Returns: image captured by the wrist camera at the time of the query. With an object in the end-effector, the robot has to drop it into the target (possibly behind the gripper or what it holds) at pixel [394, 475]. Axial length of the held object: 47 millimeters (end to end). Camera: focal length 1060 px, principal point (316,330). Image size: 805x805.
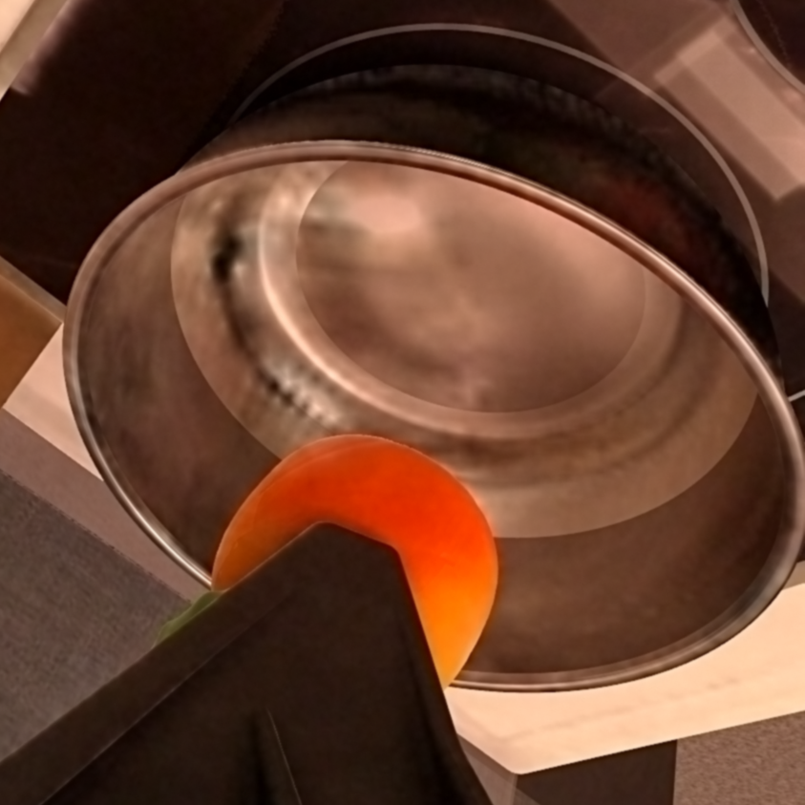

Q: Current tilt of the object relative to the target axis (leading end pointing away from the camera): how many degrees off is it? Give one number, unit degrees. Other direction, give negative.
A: 19
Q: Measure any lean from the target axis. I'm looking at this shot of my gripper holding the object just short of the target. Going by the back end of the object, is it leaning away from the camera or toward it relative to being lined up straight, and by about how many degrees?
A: Toward the camera, 19°
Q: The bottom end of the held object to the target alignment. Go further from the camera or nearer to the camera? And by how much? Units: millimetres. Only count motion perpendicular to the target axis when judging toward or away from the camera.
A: 0.5 mm nearer
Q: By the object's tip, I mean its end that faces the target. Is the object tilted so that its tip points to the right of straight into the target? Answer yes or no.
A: yes
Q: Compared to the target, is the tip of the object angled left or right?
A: Right.
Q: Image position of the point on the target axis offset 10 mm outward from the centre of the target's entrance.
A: (378,524)
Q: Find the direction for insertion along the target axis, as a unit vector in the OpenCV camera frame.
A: [0.30, -0.65, 0.70]
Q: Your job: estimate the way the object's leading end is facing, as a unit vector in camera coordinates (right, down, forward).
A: [0.39, -0.33, 0.86]
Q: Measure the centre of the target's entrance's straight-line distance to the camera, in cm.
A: 16.9 cm
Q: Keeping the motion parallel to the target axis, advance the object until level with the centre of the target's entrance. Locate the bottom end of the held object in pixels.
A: (399,479)
